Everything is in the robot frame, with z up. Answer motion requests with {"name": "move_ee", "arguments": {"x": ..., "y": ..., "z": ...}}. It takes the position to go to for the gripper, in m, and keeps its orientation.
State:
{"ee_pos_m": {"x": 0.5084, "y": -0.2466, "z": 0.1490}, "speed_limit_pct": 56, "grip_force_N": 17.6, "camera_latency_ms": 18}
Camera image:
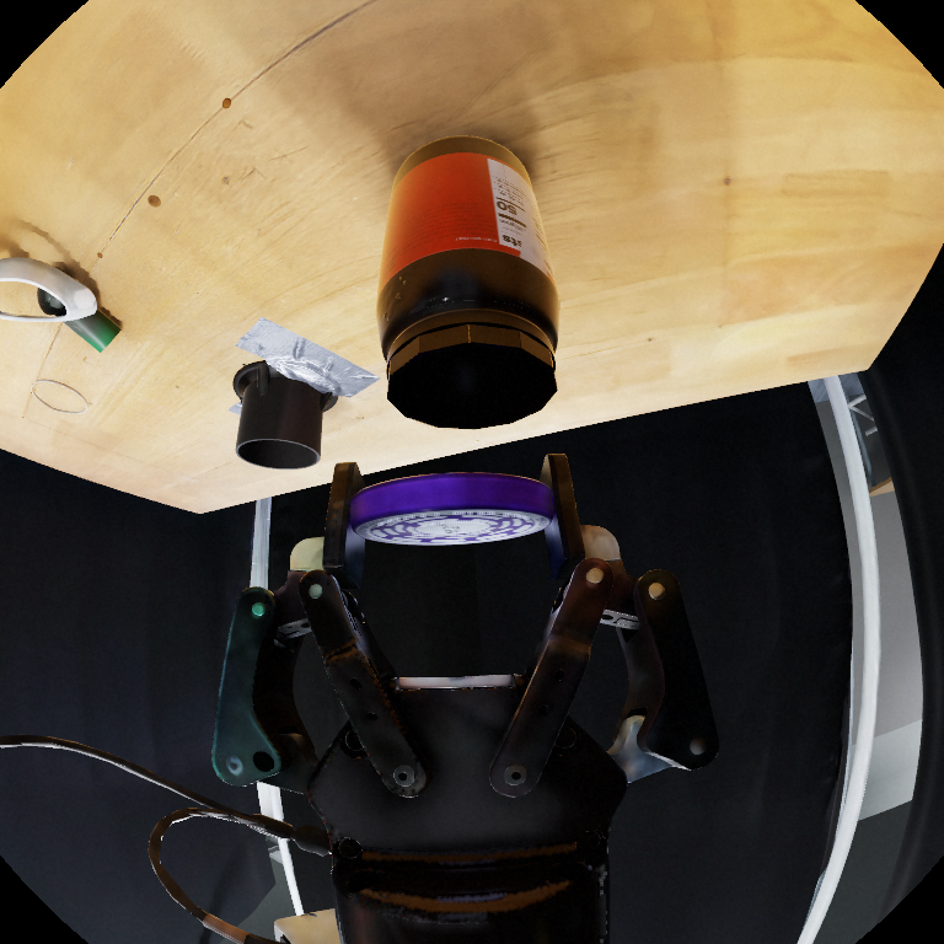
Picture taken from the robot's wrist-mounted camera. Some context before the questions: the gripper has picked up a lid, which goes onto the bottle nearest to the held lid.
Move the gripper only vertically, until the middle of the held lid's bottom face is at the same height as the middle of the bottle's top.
{"name": "move_ee", "arguments": {"x": 0.5084, "y": -0.2466, "z": 0.1121}}
